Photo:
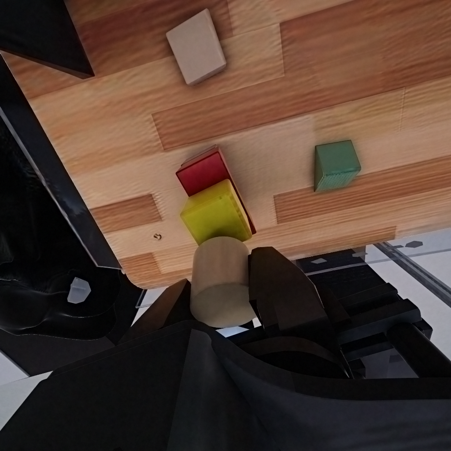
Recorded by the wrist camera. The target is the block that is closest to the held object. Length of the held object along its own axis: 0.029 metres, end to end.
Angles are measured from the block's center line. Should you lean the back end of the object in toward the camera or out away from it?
toward
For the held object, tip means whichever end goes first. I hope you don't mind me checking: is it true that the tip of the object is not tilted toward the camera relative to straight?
No
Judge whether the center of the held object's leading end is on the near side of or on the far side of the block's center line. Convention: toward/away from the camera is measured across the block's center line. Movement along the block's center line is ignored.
far side
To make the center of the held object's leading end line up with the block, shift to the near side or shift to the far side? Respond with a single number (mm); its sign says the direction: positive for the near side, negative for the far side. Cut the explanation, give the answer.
14
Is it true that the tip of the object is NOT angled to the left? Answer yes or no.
no
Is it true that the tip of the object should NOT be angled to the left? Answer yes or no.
yes
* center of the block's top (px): (216, 227)
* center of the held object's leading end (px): (221, 258)
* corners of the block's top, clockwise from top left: (178, 216), (229, 191), (253, 238), (205, 258)
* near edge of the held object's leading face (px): (222, 235)
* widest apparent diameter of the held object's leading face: 57 px
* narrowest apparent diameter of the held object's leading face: 43 px
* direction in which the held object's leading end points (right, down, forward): [-0.08, -0.54, 0.84]
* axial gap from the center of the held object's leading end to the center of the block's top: 8 mm
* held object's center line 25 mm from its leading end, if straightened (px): (221, 295)
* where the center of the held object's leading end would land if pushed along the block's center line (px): (221, 250)
